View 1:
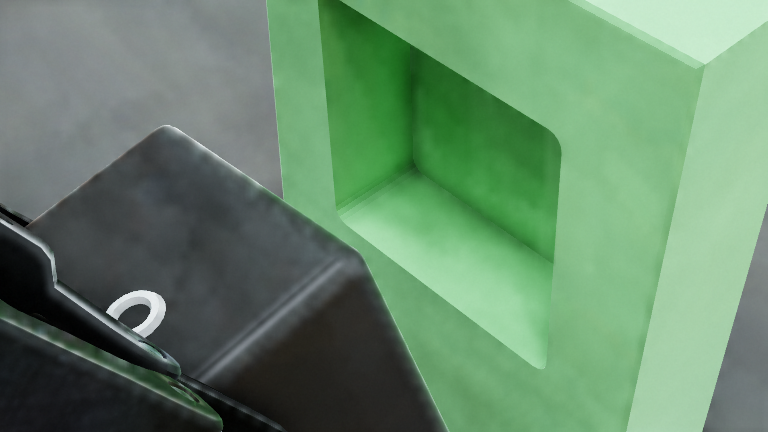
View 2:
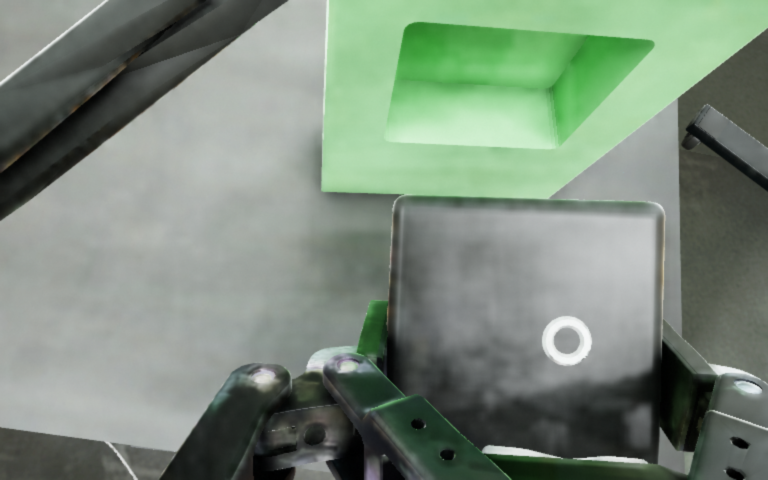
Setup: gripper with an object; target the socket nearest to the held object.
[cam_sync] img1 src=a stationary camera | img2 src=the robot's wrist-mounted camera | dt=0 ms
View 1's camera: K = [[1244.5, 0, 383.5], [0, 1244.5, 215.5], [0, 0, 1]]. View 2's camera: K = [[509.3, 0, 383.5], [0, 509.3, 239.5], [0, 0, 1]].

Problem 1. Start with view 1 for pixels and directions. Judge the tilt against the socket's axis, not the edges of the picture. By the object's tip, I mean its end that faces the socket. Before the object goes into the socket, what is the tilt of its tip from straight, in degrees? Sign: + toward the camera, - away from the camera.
+11°
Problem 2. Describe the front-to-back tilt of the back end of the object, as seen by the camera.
Leaning away from the camera
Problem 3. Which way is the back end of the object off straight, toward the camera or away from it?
Away from the camera, by 11°.
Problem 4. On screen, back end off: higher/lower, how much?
Lower, 6°
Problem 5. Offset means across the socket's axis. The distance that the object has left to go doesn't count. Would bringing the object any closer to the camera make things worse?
No
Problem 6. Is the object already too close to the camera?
No
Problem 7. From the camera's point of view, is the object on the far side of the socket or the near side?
The far side
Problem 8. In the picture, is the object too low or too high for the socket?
It's too low in the picture.
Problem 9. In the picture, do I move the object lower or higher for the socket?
Move it higher in the picture.
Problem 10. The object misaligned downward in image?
Yes
